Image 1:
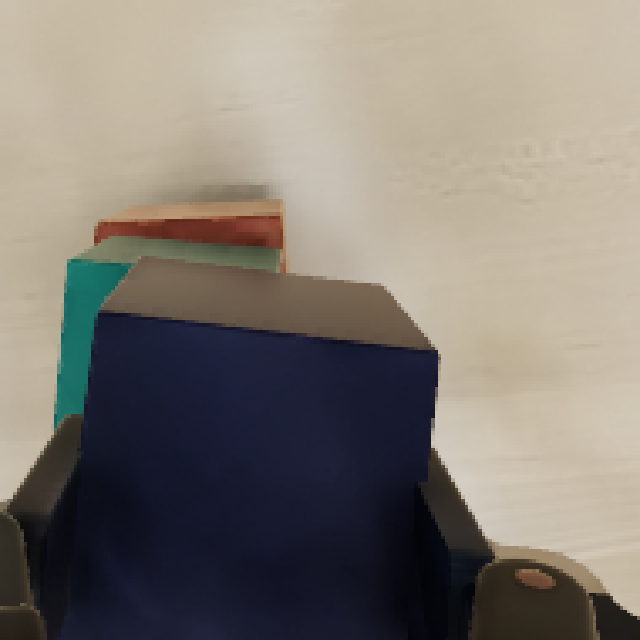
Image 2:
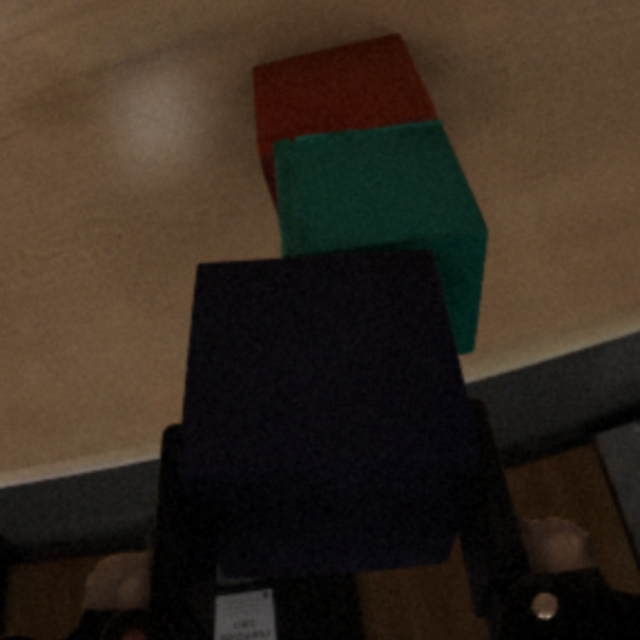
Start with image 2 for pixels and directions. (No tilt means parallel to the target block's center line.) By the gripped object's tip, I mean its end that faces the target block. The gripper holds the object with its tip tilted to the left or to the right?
The tip is tilted to the right.
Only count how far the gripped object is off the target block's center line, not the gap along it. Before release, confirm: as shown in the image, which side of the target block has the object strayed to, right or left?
Left
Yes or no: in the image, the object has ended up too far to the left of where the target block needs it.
Yes
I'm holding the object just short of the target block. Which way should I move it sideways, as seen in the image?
Right.
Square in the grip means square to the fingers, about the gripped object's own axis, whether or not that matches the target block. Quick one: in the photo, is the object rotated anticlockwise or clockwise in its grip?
It's rotated clockwise in its grip.
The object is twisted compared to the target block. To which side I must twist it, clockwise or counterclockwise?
Counterclockwise
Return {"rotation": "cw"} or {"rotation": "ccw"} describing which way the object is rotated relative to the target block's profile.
{"rotation": "cw"}
